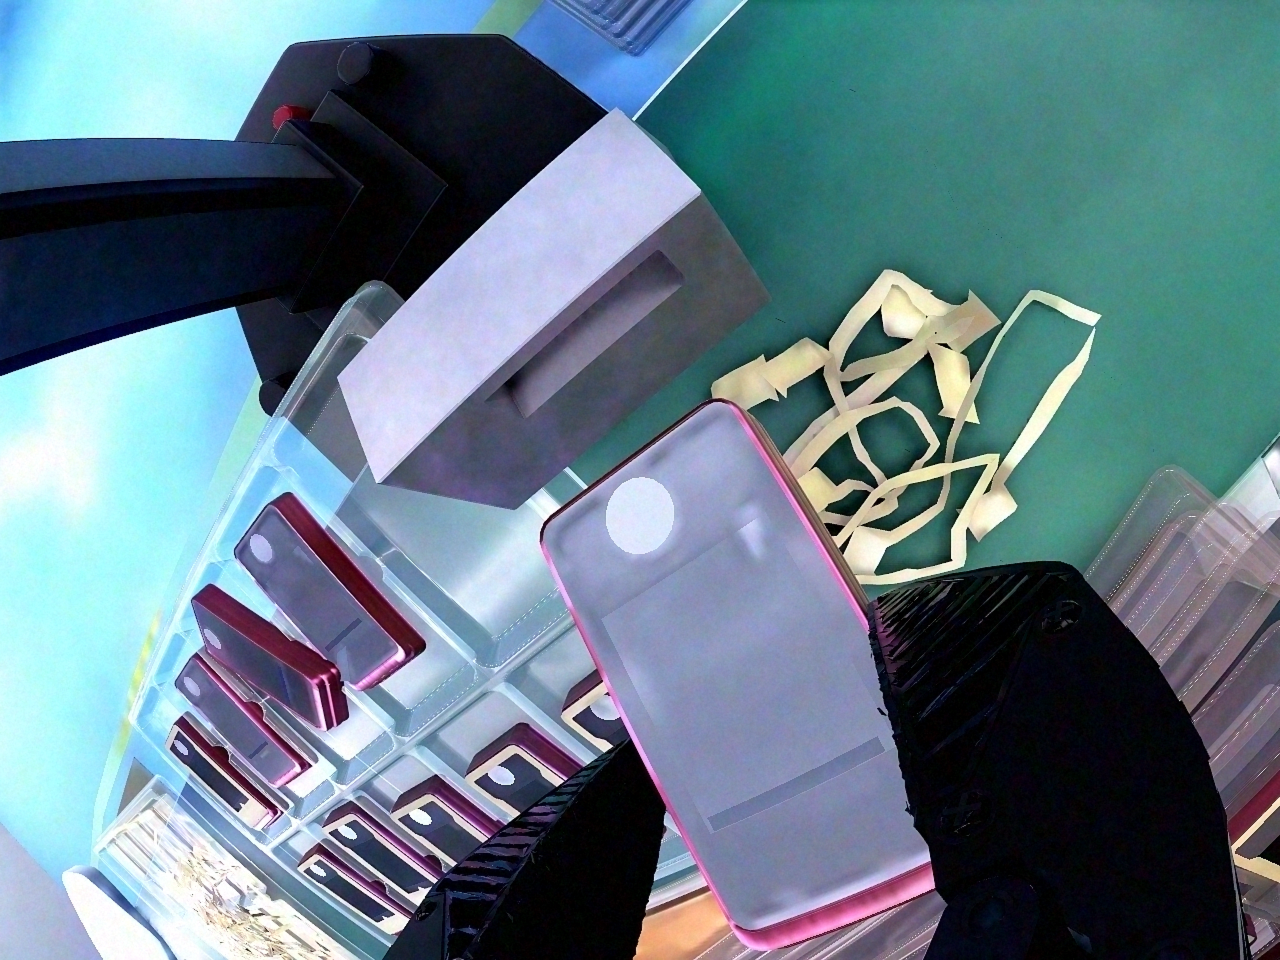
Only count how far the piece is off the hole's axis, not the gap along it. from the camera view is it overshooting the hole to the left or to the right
to the left

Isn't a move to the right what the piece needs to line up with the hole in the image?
Yes

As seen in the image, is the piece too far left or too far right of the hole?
Too far left

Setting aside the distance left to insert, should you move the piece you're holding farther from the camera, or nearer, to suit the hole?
Nearer

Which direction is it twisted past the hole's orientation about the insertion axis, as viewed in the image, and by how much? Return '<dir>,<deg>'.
counterclockwise,2

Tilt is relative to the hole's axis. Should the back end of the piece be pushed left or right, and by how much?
Right, 4°

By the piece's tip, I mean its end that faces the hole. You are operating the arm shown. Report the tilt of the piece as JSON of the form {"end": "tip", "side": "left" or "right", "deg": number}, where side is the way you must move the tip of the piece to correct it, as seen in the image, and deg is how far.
{"end": "tip", "side": "left", "deg": 4}
